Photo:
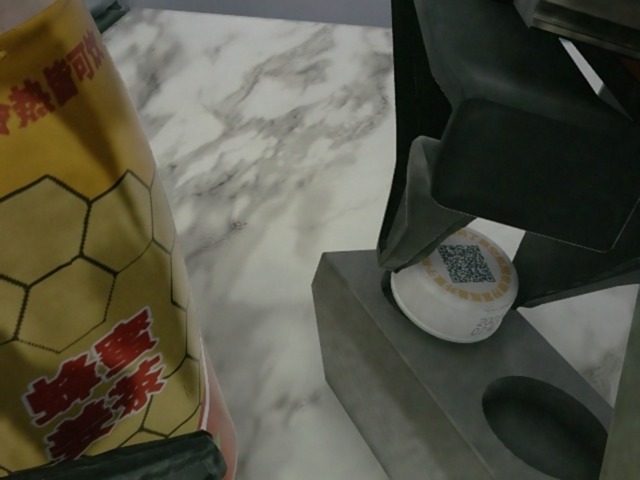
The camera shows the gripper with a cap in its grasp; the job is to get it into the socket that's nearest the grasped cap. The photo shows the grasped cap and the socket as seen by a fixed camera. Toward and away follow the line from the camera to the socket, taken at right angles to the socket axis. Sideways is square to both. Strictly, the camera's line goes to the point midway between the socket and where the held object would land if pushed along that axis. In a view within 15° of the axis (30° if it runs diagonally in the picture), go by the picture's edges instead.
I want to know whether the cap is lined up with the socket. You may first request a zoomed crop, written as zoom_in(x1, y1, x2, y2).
zoom_in(330, 200, 570, 440)
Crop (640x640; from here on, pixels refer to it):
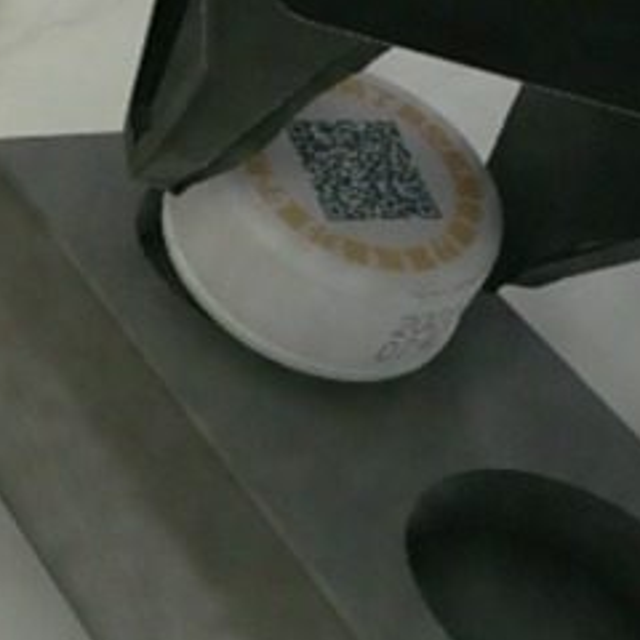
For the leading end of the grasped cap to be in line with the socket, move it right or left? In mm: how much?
left, 1.9 mm
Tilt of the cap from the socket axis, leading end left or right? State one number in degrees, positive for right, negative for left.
-5
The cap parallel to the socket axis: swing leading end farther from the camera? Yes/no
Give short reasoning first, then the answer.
Leading end at (309, 252)
10 mm back along its center line: (350, 186)
If it were straight, that would be at (348, 170)
The difference has a component of 11.0 px closer to the camera
At about 5.03 px/mm, that's 11.0 / 5.03 = 2.2 mm
Its back end leans asin(2.2 / 10) = 13° that way, so its leading end points farther from the camera
So: no
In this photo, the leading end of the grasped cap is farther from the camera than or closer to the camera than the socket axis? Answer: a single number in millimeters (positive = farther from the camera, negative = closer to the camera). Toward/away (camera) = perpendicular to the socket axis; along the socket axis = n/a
-3.7
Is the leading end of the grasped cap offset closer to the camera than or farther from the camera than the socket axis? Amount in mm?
closer, 3.7 mm
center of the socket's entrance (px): (284, 262)
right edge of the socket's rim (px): (429, 330)
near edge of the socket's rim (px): (246, 340)
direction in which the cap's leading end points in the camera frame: [-0.27, 0.67, 0.69]
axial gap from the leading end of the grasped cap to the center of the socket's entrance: 4.5 mm
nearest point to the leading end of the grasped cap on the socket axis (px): (300, 227)
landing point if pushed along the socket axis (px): (293, 287)
